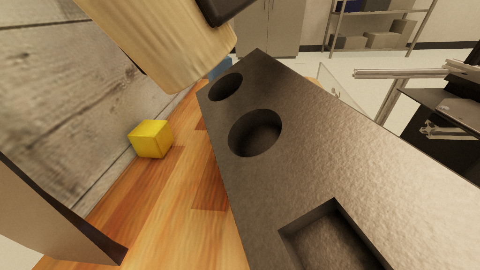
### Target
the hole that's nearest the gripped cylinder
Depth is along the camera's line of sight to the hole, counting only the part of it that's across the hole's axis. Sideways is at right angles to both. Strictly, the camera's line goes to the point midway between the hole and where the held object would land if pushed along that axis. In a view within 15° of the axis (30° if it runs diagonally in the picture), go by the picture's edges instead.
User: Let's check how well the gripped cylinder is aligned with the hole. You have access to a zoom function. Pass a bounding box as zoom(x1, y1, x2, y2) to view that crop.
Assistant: zoom(50, 0, 290, 240)
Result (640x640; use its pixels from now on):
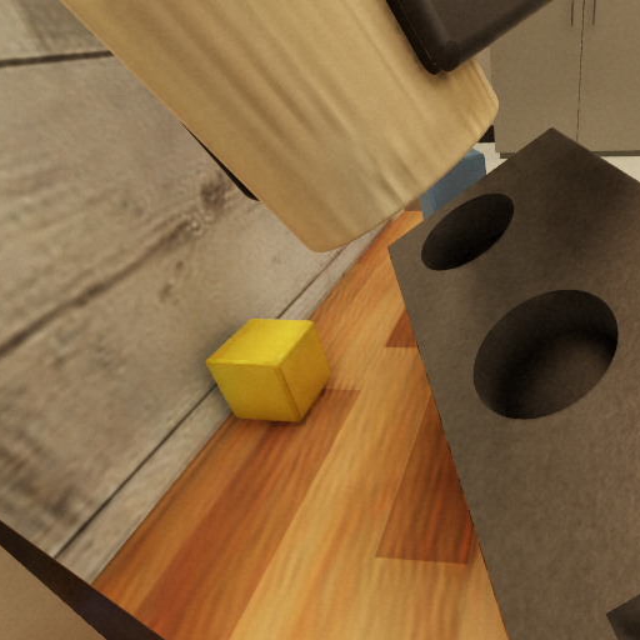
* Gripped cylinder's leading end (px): (401, 174)
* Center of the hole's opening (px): (540, 349)
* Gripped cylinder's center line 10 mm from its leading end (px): (339, 93)
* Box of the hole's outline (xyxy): [473, 289, 618, 419]
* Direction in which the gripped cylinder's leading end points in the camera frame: [0.52, 0.63, 0.58]
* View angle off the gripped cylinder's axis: 79°
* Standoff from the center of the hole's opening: 39.8 mm
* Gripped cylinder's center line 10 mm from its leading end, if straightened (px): (341, 93)
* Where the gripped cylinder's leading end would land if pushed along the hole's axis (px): (540, 362)

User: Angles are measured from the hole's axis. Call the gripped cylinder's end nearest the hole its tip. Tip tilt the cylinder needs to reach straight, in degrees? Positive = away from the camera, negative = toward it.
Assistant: +8°

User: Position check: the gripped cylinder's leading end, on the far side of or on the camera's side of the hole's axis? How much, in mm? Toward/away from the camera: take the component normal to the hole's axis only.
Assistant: 2.5 mm to the camera's side

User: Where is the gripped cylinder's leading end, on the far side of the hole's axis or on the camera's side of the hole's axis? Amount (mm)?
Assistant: 2.5 mm to the camera's side
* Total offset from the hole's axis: 2.9 mm
